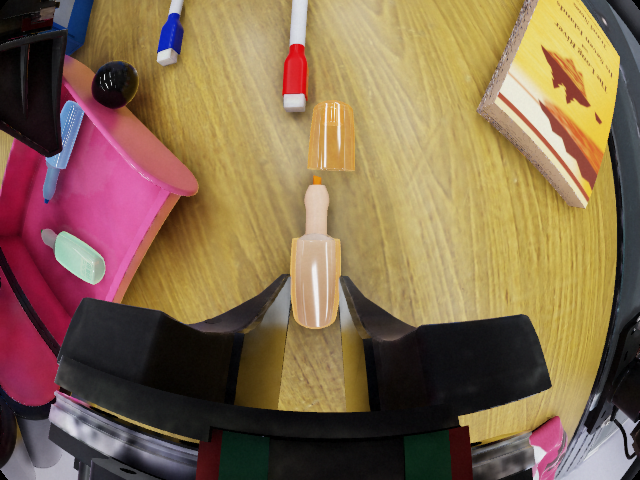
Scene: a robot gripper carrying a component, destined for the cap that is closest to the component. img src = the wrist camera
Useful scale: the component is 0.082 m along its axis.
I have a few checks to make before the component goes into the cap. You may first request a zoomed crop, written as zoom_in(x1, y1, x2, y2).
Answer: zoom_in(280, 150, 380, 250)
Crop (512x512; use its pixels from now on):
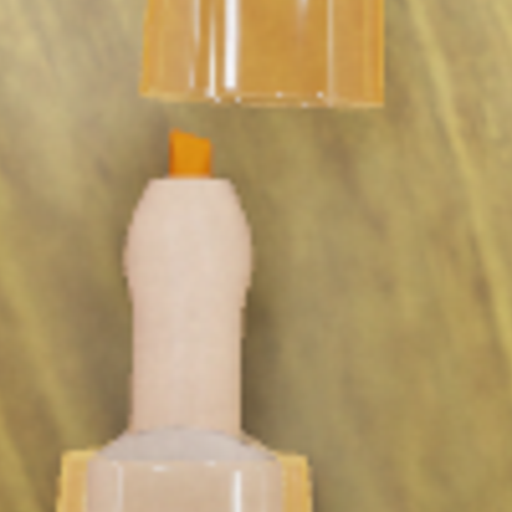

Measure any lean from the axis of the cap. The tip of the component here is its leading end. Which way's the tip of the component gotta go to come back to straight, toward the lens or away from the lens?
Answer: Toward

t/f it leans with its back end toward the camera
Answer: true

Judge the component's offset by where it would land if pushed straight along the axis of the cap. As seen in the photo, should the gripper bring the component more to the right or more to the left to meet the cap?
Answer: It should bring it more to the right.

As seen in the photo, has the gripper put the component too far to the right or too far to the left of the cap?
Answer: It has put it too far to the left.

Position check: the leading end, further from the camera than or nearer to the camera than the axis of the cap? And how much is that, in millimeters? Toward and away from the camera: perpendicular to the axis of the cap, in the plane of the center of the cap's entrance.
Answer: Unclear from this view: probably between 18.0 mm nearer and 10.0 mm further. I'd look again from closer, or from another side.
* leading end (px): [190, 129]
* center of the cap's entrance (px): [260, 100]
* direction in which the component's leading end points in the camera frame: [0.02, -1.00, -0.09]
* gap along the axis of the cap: 3.4 mm
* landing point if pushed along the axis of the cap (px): [191, 96]
